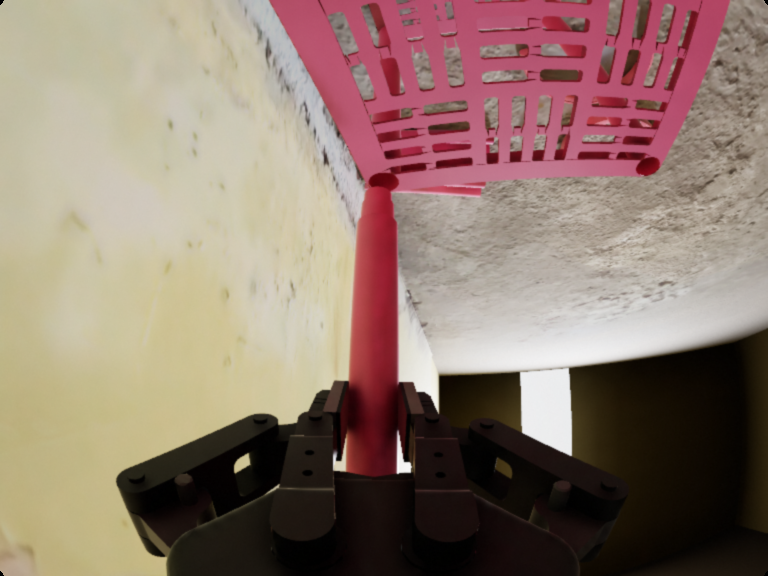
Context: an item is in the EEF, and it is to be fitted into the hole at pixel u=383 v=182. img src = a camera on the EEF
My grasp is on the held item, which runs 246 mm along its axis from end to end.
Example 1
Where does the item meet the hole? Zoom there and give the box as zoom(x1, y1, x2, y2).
zoom(290, 130, 450, 290)
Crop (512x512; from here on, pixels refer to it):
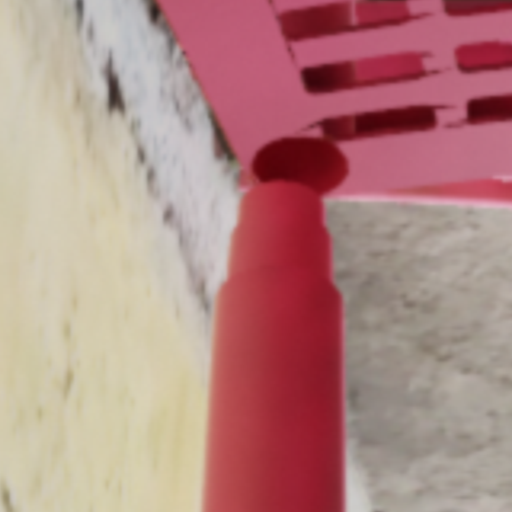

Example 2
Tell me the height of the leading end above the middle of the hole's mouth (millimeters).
19.8

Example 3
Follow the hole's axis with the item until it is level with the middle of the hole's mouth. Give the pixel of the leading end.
(285, 138)

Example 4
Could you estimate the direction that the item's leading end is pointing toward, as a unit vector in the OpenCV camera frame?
[0.01, -0.90, 0.44]

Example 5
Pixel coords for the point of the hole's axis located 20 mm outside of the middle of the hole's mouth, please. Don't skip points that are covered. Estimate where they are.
(297, 239)

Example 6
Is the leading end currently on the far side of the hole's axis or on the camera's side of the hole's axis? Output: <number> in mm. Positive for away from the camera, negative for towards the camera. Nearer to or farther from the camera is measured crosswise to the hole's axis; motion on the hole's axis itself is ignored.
-9.5

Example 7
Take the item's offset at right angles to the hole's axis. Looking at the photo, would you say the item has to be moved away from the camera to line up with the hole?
Yes

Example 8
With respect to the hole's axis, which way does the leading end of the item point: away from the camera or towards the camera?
Away

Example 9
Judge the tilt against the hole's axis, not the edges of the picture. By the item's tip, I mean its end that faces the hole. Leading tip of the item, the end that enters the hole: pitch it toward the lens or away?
Toward the lens

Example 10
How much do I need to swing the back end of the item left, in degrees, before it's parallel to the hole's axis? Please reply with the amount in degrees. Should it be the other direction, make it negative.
1

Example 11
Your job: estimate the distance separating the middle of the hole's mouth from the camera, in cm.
23.6 cm

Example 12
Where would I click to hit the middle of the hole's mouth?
(300, 166)

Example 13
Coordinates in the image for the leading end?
(281, 211)
